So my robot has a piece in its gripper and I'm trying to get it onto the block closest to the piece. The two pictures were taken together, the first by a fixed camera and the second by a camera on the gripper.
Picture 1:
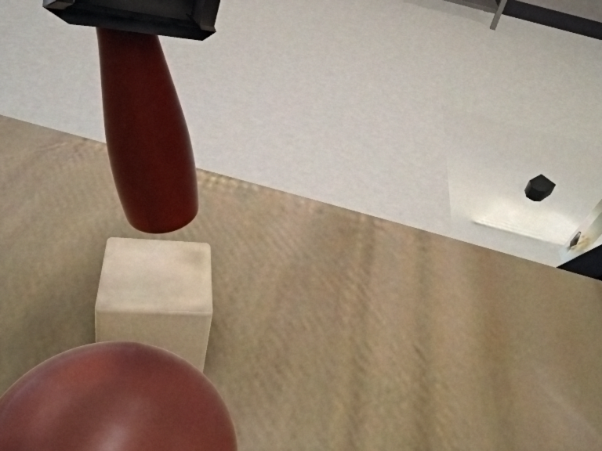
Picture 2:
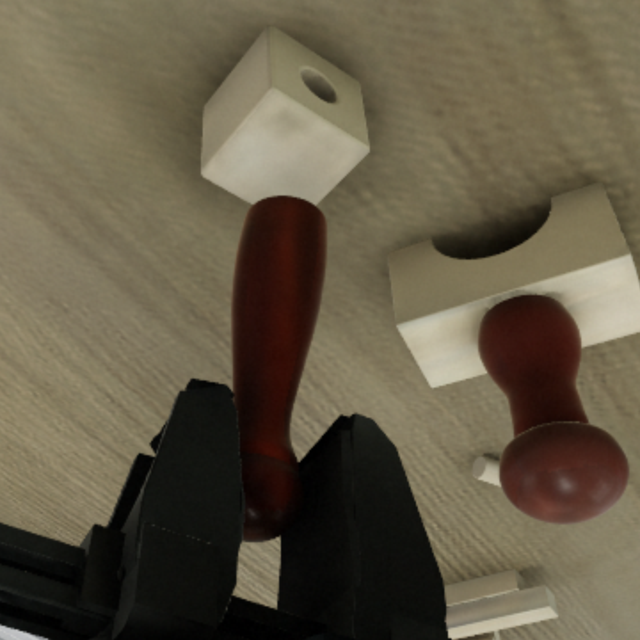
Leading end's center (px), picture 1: (163, 212)
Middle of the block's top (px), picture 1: (157, 271)
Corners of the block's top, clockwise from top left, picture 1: (107, 234), (210, 241), (213, 311), (94, 307)
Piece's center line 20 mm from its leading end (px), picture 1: (149, 143)
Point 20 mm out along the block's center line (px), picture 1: (162, 212)
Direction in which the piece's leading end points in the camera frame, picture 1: [0.00, 0.76, 0.65]
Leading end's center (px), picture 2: (286, 220)
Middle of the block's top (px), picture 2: (283, 164)
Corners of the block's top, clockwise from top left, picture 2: (272, 89), (372, 152), (293, 231), (198, 177)
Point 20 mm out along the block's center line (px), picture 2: (284, 219)
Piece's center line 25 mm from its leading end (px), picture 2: (273, 315)
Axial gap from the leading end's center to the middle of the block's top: 20.4 mm
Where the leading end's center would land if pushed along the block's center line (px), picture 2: (285, 164)
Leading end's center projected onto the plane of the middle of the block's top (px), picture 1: (158, 272)
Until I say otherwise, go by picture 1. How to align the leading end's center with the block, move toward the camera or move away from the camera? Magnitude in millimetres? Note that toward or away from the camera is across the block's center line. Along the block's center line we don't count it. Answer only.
Away, 0.4 mm
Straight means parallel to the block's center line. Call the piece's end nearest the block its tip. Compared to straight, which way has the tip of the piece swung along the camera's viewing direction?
Away from the camera
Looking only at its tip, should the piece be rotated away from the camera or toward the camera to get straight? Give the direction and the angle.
Toward the camera, 2°
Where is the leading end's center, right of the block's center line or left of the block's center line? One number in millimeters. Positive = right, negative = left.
0.3
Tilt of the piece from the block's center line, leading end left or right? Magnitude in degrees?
Right, 12°
